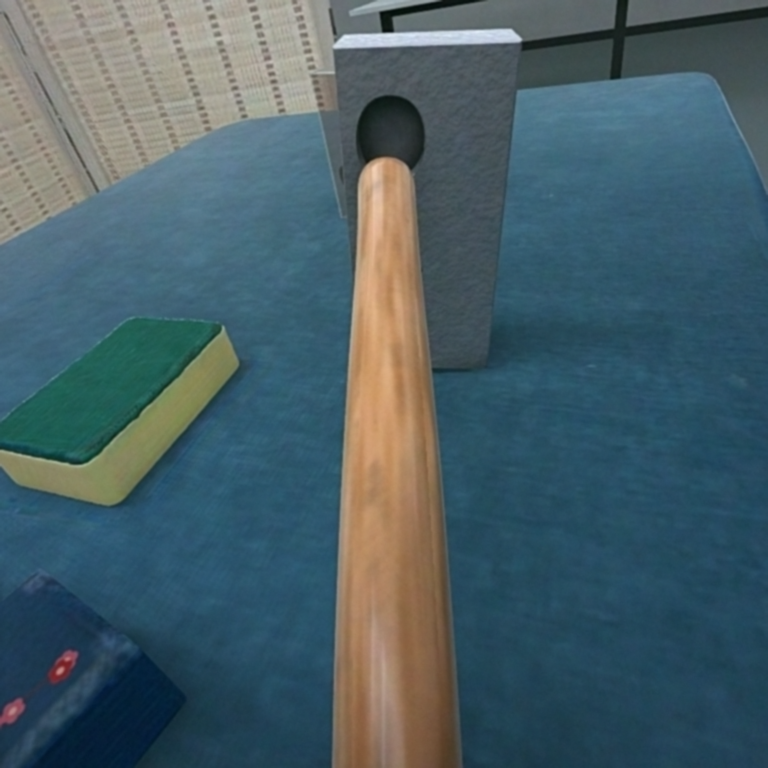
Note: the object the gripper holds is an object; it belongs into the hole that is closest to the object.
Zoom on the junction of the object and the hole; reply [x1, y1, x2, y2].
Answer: [250, 30, 580, 360]
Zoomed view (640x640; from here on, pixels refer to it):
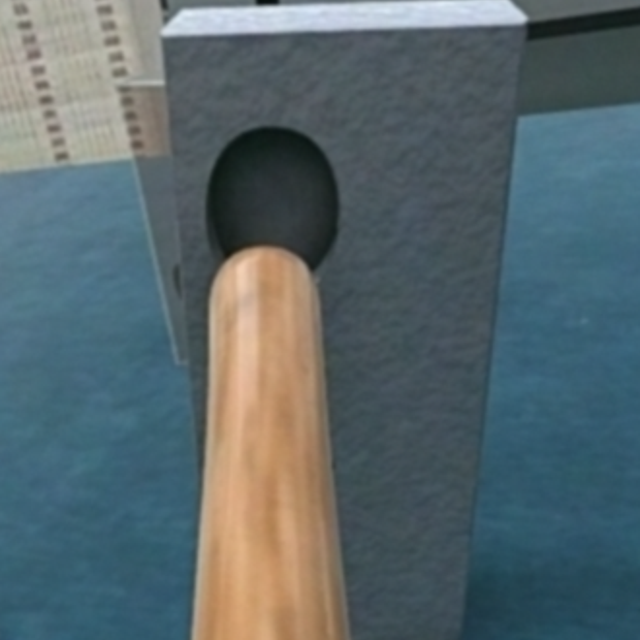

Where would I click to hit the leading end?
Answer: (264, 312)

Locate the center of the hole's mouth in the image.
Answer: (272, 217)

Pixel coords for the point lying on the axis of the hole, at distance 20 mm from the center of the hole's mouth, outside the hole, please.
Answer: (265, 248)

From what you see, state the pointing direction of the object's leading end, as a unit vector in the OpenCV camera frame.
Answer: [-0.01, -0.72, 0.69]

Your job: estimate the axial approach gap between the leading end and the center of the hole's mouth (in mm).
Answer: 22.4

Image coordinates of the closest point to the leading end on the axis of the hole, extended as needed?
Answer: (265, 252)

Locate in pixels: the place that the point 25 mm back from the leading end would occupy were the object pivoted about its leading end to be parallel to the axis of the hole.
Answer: (255, 364)

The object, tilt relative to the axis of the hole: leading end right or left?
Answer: Left

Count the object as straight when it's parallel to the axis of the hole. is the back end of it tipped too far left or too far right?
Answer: right

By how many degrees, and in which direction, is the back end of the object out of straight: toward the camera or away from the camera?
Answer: 6°, away from the camera

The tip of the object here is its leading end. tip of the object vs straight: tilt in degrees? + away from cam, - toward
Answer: -6°

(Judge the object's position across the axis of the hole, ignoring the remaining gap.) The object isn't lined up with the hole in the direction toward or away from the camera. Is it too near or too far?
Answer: Too far

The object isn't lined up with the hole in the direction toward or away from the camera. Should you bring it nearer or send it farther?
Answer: Nearer
